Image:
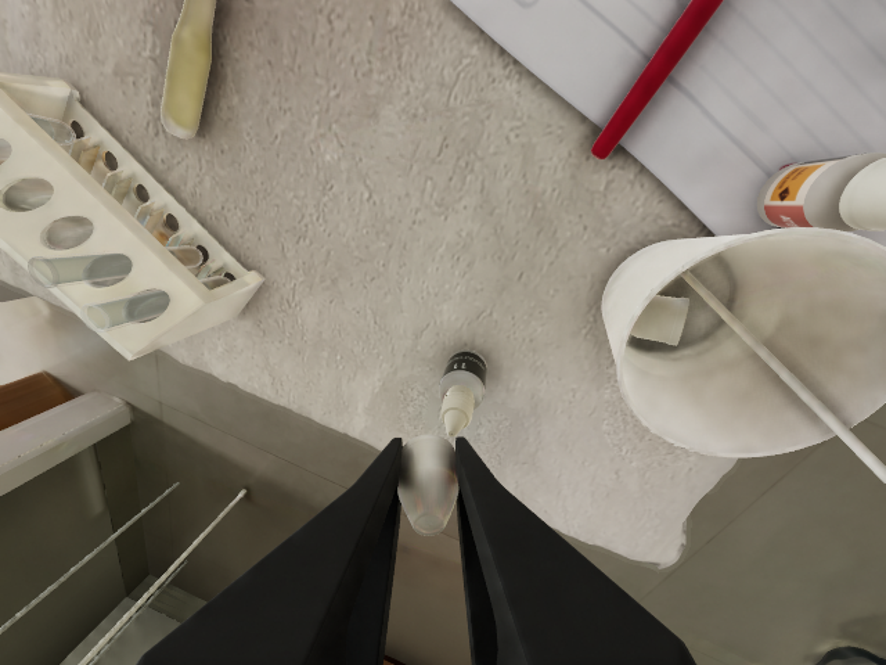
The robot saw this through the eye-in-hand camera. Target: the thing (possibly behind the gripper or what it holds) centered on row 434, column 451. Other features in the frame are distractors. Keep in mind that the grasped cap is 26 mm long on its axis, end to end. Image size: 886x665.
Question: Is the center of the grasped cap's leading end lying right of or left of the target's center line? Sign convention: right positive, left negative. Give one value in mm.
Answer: -5.9
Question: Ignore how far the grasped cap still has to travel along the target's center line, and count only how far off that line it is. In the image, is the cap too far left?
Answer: Yes
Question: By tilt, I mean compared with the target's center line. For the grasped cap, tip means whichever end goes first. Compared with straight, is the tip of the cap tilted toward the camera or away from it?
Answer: The tip is tilted 4° away from the camera.
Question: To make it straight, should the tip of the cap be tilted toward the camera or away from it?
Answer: The tip should be tilted 4° toward the camera.
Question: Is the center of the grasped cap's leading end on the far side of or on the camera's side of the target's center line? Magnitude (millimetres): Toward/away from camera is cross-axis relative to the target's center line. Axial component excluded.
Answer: Camera's side, 0.8 mm
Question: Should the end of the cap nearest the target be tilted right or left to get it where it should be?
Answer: right
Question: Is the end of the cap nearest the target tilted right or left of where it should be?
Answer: left
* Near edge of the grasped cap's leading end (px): (433,433)
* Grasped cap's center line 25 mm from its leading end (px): (429,523)
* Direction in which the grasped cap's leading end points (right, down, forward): [-0.06, -0.37, 0.93]
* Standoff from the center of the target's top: 15.7 mm
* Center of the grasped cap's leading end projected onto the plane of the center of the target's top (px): (437,427)
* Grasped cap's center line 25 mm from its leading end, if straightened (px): (405,522)
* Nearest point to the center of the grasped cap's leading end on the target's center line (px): (443,463)
